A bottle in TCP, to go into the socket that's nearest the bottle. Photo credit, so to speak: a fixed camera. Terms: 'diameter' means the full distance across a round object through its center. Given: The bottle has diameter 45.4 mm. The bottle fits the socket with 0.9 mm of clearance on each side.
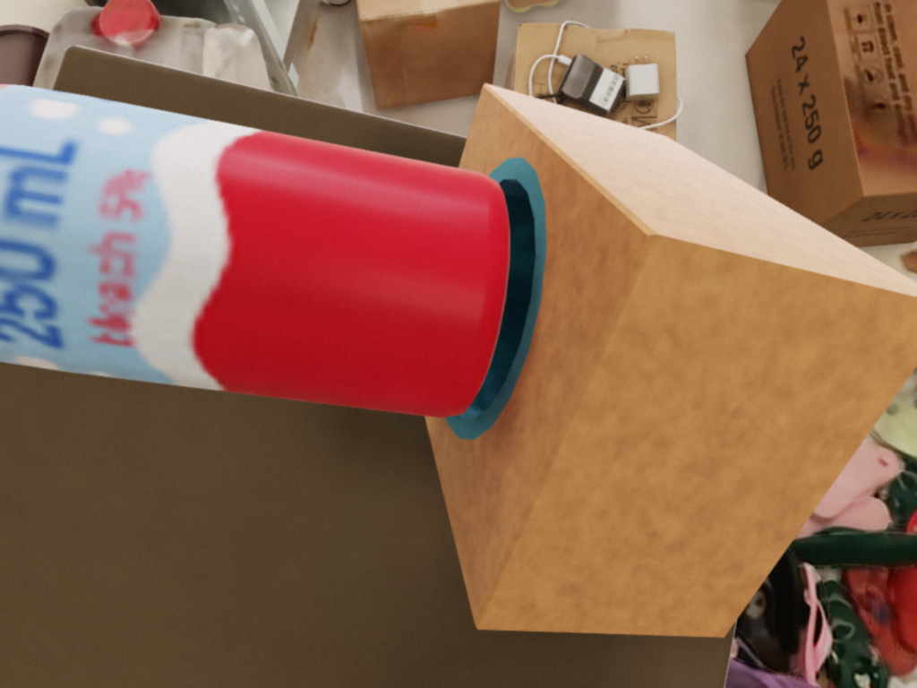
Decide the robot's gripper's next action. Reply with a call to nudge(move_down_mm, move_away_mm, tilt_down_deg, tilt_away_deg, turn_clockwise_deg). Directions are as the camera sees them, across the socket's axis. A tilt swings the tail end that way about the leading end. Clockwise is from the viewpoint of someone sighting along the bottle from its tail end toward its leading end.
nudge(-0.3, 6.1, -2, -7, 0)
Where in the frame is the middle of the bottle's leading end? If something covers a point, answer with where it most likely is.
(480, 300)
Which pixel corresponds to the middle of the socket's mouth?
(482, 298)
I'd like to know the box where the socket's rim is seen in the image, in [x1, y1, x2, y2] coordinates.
[444, 179, 534, 418]
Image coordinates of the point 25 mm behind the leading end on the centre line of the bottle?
(347, 279)
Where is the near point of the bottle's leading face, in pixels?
(509, 306)
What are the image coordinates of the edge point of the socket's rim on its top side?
(505, 178)
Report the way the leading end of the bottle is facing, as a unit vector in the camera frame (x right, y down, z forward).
[0.97, 0.14, 0.19]
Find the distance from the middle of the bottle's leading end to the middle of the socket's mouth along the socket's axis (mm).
2.5 mm
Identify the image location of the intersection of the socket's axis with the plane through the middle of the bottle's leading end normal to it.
(471, 296)
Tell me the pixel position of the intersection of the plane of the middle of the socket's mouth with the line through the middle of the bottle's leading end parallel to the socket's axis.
(492, 302)
